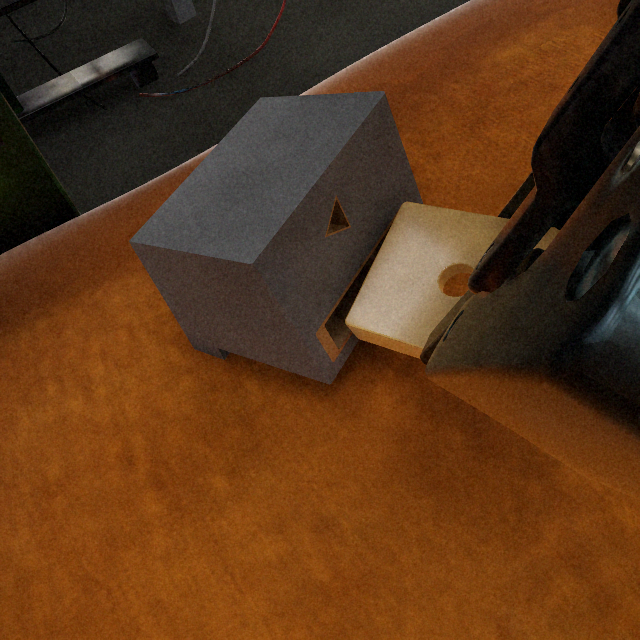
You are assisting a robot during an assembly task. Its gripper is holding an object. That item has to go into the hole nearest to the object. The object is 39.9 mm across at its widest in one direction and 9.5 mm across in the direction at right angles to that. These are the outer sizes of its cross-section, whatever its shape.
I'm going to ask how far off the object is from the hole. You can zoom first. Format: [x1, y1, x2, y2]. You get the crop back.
[270, 160, 510, 400]
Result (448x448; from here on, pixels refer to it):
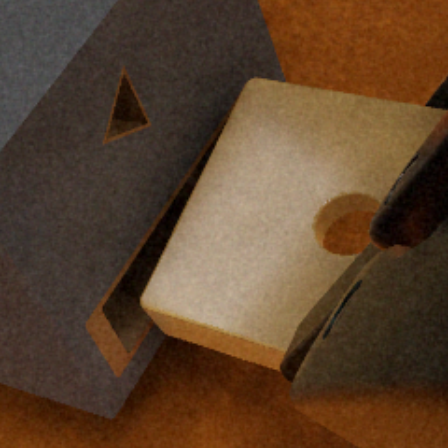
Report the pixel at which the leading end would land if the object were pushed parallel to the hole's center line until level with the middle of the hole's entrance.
x=184, y=199
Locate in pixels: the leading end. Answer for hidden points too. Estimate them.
x=203, y=202
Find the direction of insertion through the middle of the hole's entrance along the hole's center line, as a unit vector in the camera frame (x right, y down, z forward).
[-0.77, -0.19, 0.61]
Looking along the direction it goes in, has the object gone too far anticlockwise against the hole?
Yes
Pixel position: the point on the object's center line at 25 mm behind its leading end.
x=360, y=241
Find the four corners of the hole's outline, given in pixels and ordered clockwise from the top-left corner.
x=234, y=109, x=254, y=158, x=128, y=354, x=100, y=308
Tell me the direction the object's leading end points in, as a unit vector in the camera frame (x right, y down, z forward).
[-0.81, -0.26, 0.53]
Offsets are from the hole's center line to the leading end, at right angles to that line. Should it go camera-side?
No.
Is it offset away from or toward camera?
Toward
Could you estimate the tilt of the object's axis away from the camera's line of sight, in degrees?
62°
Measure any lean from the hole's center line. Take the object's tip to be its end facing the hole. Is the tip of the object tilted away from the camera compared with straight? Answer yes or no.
no
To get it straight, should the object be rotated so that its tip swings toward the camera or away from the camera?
Away from the camera
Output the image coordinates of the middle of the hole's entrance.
x=183, y=228
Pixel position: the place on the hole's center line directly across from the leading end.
x=202, y=232
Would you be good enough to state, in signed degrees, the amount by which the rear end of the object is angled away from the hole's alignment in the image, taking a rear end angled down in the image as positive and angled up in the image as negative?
+4°
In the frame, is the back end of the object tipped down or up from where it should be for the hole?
down
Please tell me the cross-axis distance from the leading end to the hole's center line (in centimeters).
0.45 cm
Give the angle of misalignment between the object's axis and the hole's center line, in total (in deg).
6°
